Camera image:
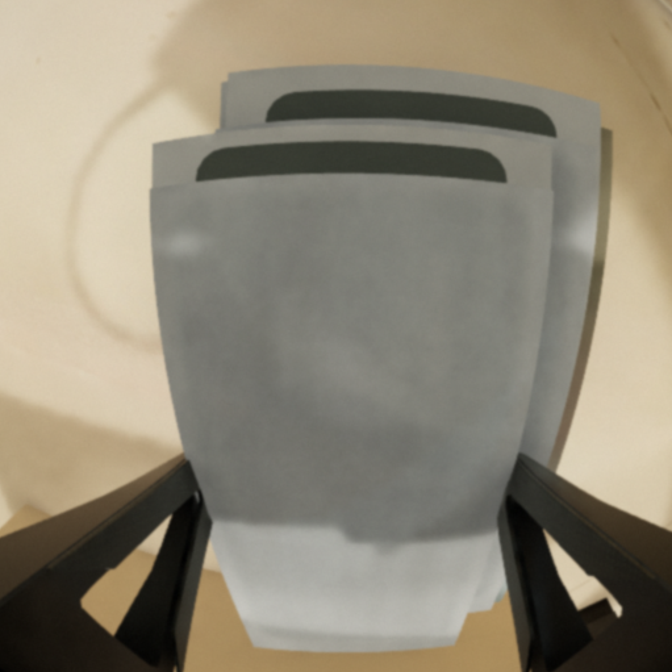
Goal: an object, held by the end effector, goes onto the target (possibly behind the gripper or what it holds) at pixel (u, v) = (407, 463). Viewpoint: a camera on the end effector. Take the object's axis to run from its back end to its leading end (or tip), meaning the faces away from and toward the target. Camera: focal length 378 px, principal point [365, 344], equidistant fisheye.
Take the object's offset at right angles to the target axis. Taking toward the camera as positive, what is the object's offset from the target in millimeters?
-9 mm
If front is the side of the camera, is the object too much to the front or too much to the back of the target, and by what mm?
Too much to the back, 9 mm.
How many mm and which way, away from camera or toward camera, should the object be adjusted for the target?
9 mm toward the camera.
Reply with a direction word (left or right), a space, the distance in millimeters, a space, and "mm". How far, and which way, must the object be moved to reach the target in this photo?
right 15 mm
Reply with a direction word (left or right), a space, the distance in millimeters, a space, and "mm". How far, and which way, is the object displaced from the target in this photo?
left 15 mm
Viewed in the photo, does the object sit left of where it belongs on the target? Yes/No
Yes
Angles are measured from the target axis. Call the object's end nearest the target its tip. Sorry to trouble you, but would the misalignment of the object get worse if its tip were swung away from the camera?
Yes
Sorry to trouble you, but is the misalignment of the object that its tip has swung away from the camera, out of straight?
Yes
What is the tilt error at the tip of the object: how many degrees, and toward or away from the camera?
2° away from the camera
